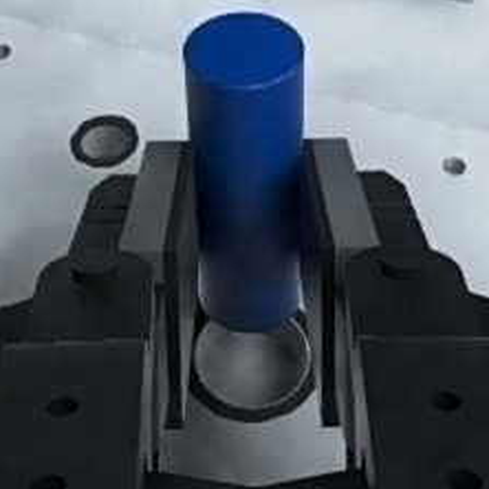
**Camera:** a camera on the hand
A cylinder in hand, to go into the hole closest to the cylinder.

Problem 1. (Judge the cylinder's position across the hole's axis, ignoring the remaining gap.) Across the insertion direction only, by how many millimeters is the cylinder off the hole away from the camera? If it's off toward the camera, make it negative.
+8.9 mm
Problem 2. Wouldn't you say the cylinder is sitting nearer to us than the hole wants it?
No
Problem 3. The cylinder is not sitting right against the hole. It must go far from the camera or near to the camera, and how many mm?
Near to the camera, by 8.9 mm.
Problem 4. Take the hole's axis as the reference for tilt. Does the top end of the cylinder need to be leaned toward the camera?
Yes
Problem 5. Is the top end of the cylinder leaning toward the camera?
No
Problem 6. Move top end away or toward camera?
toward
